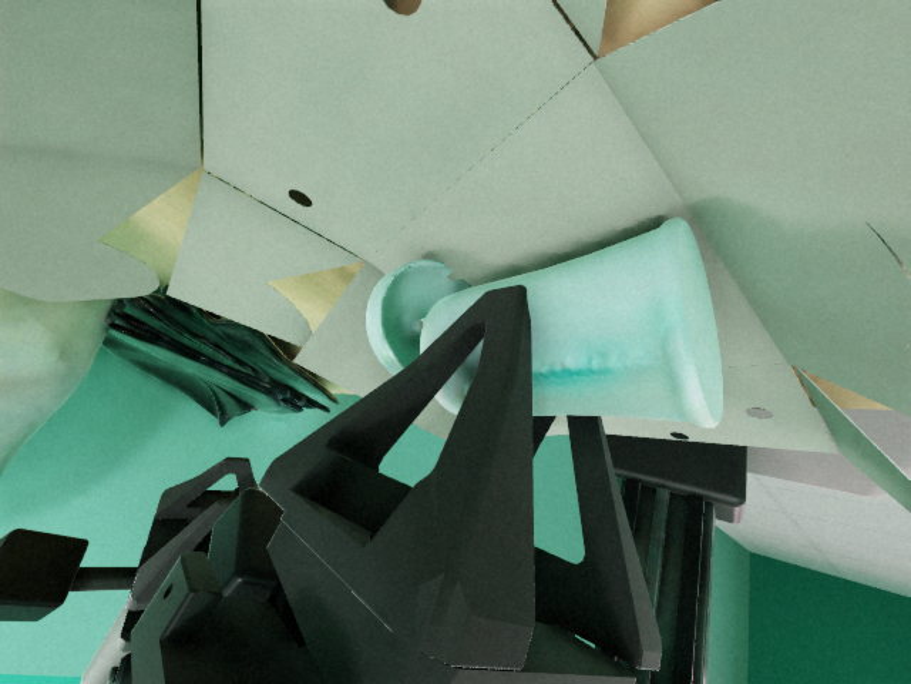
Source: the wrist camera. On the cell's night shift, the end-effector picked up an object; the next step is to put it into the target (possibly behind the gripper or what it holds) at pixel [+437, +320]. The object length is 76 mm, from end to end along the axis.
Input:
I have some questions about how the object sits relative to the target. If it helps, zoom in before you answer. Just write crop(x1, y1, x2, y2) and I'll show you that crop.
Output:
crop(310, 40, 760, 490)
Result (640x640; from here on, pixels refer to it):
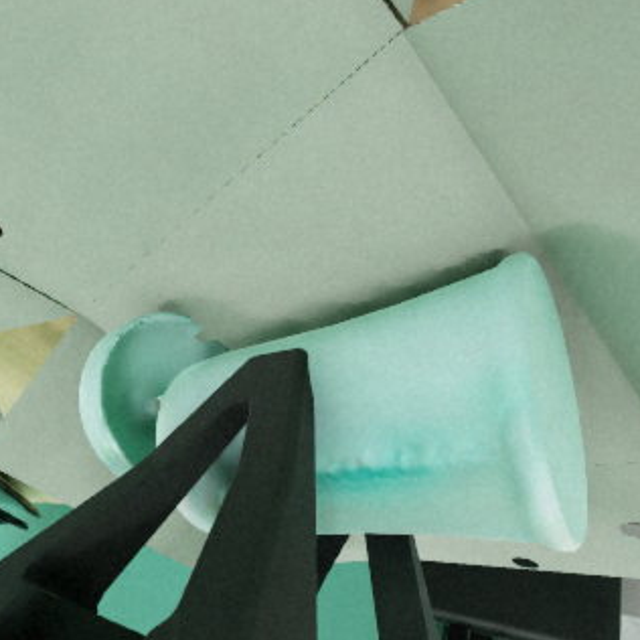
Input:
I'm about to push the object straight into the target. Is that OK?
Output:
Not yet. Swing the object's rear end 2 degrees toward the top of the picture and 11 degrees nearer to the camera, pivoting on its leading end. Shift the object 16 mm toward the top of the picture and 2 mm nearer to the camera. Then guide it straight in.
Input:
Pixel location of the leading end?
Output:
(220, 446)
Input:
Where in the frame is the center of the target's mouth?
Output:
(181, 398)
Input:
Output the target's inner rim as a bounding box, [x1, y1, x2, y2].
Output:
[103, 316, 245, 483]
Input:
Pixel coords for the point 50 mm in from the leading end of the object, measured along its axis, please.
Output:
(404, 420)
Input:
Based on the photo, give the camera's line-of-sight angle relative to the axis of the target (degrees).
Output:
35 degrees
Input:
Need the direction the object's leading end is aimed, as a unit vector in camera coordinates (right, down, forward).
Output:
[-0.73, 0.13, 0.67]
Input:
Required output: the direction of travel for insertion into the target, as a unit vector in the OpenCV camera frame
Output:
[-0.58, 0.13, 0.80]
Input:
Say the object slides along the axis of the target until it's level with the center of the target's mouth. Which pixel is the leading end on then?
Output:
(200, 450)
